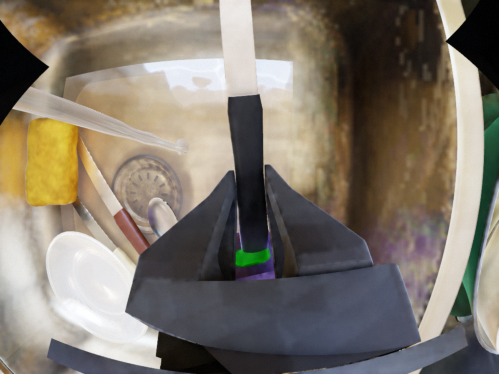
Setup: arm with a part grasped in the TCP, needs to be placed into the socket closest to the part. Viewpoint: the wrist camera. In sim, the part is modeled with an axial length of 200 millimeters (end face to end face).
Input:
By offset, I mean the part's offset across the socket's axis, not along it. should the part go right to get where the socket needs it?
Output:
no
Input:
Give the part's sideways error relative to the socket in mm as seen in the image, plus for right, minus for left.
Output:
+3 mm
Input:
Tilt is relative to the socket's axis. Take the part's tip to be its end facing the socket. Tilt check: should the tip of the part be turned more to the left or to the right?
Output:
right
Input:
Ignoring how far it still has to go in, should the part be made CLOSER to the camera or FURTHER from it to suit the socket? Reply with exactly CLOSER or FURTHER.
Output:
CLOSER
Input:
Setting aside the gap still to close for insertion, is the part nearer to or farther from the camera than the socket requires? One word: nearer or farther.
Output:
farther
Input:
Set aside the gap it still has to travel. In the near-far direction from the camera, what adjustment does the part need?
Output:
Move it nearer the camera.
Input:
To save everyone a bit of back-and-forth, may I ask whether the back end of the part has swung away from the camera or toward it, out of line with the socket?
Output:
Toward
